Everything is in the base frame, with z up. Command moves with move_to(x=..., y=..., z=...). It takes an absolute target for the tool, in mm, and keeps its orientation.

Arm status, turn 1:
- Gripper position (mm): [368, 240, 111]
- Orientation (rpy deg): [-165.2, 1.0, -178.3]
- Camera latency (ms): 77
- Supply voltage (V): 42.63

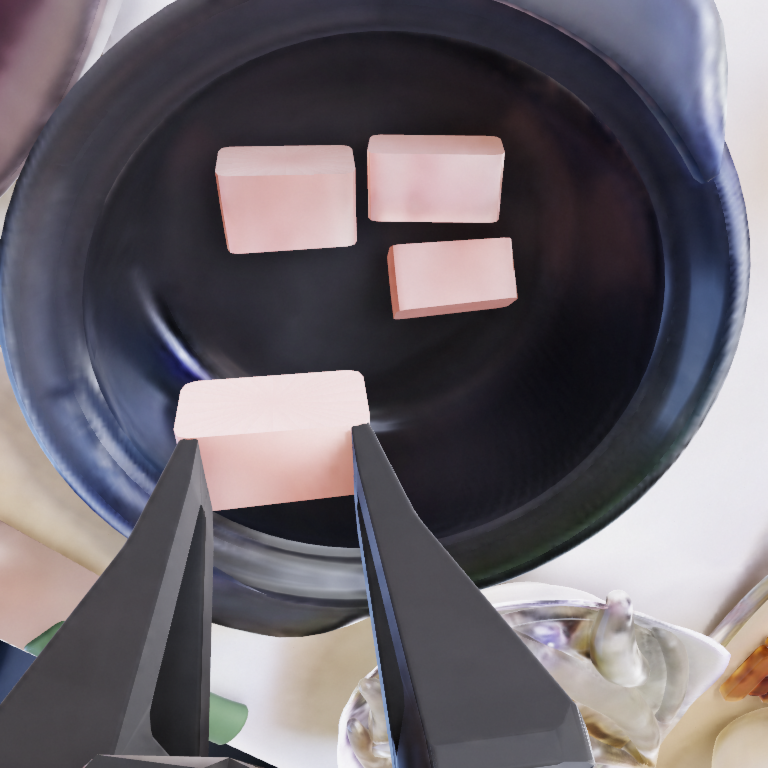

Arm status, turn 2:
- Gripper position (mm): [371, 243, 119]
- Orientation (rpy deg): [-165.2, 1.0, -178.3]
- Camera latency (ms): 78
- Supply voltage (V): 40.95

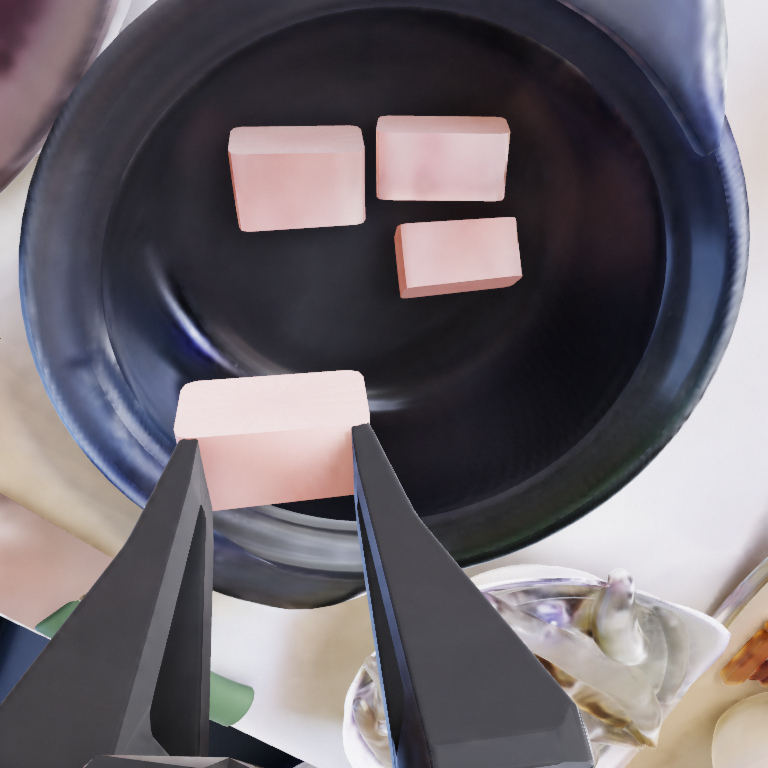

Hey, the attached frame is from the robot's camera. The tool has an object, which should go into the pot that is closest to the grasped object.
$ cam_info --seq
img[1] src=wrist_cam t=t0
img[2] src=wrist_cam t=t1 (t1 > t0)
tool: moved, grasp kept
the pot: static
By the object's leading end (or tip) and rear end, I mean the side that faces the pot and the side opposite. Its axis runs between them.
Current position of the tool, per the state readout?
[371, 243, 119]
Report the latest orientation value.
[-165.2, 1.0, -178.3]
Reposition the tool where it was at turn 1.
move_to(x=368, y=240, z=111)
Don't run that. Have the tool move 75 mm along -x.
move_to(x=296, y=243, z=119)
